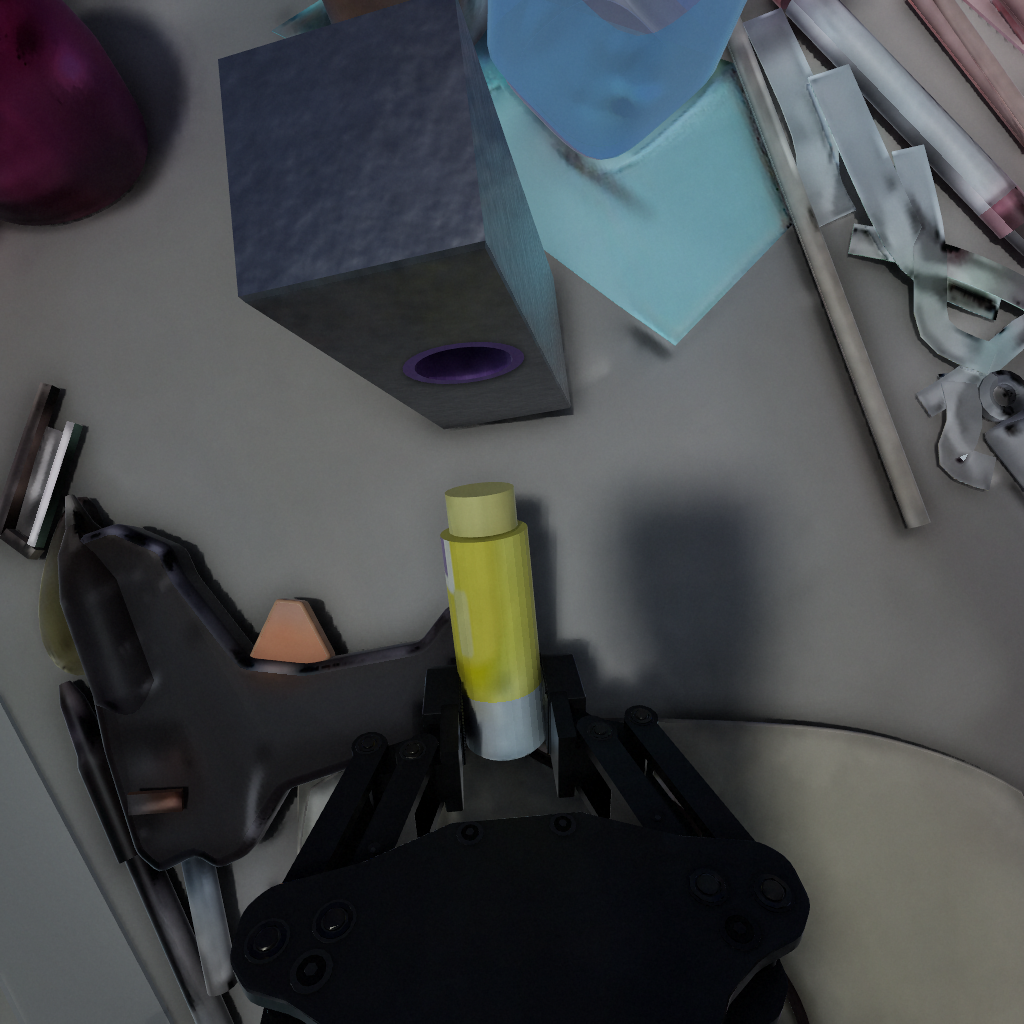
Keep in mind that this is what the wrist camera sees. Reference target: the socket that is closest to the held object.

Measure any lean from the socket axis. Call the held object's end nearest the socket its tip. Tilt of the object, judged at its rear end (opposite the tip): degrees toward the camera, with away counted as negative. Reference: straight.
-19°
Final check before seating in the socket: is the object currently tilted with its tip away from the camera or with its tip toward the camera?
It is tilted with its tip 19° toward the camera.
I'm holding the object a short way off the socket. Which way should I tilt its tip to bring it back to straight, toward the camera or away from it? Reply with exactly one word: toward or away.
away
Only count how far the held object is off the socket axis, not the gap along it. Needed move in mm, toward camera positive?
11 mm
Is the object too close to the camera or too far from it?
Too far
